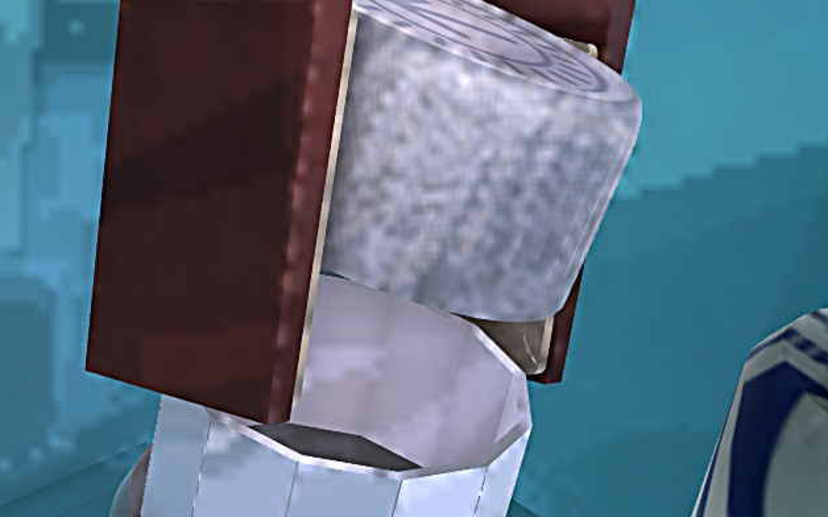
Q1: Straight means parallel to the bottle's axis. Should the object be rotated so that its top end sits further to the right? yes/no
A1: no
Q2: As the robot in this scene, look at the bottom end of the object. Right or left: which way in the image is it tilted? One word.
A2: left
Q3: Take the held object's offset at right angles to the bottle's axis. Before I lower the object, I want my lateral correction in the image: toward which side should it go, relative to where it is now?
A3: The right.
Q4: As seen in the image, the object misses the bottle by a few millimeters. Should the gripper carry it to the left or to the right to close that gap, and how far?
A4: To the right, 2 mm
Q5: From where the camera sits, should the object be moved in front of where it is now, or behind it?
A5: in front
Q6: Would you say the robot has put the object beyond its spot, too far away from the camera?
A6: Yes
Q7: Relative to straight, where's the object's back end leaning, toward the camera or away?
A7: It's leaning away from the camera.
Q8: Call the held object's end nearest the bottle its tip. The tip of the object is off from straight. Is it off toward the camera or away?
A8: toward
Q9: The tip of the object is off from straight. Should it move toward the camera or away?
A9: away
